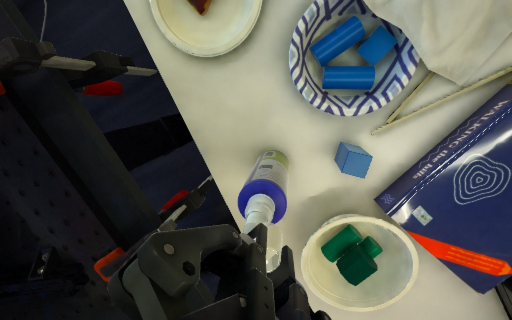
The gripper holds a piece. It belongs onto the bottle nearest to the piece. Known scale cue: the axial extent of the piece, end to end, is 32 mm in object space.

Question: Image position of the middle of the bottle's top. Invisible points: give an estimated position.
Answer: (253, 232)
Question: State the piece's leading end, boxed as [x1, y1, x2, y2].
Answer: [252, 222, 282, 249]
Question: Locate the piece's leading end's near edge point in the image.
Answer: (270, 222)
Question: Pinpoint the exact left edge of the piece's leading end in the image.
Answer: (252, 232)
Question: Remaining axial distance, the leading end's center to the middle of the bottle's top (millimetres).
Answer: 2 mm
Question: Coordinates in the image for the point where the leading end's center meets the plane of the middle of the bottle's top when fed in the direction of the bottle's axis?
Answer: (267, 234)
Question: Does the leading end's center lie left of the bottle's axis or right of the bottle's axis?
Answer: right
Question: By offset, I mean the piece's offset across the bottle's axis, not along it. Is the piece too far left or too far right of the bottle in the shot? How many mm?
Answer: Right, 12 mm
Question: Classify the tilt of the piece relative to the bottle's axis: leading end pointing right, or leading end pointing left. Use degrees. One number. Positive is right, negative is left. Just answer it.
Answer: -2
